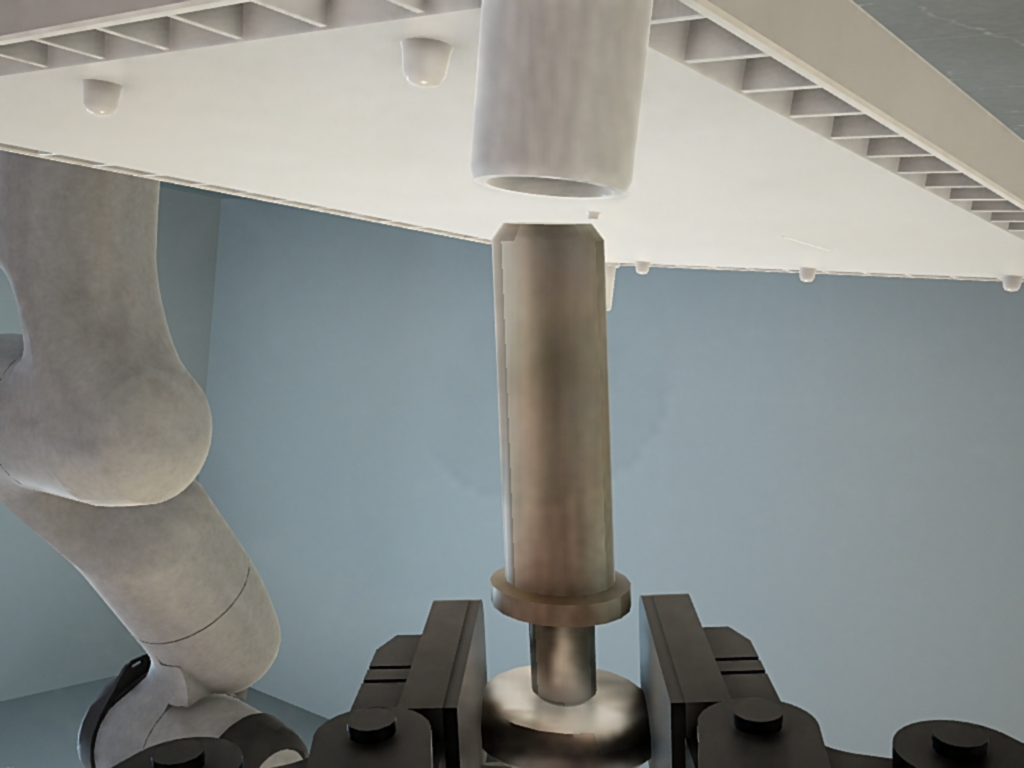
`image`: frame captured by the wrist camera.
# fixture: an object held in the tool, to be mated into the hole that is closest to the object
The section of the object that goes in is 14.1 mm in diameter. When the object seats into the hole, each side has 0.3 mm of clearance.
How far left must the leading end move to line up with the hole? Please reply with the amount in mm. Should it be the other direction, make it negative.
0.1
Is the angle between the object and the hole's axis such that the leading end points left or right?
Left
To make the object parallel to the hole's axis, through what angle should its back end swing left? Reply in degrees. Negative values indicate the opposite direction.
6
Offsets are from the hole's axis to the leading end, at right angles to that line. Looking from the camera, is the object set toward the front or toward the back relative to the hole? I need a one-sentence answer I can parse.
It is set toward the front.
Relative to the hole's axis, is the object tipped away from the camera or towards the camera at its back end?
Away
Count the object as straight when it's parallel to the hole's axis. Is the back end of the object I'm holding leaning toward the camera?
No.
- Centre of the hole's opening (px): (549, 187)
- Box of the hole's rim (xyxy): [489, 177, 610, 197]
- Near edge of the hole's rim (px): (550, 178)
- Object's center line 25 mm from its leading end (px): (547, 417)
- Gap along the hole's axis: 4.2 mm
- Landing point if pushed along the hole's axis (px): (550, 185)
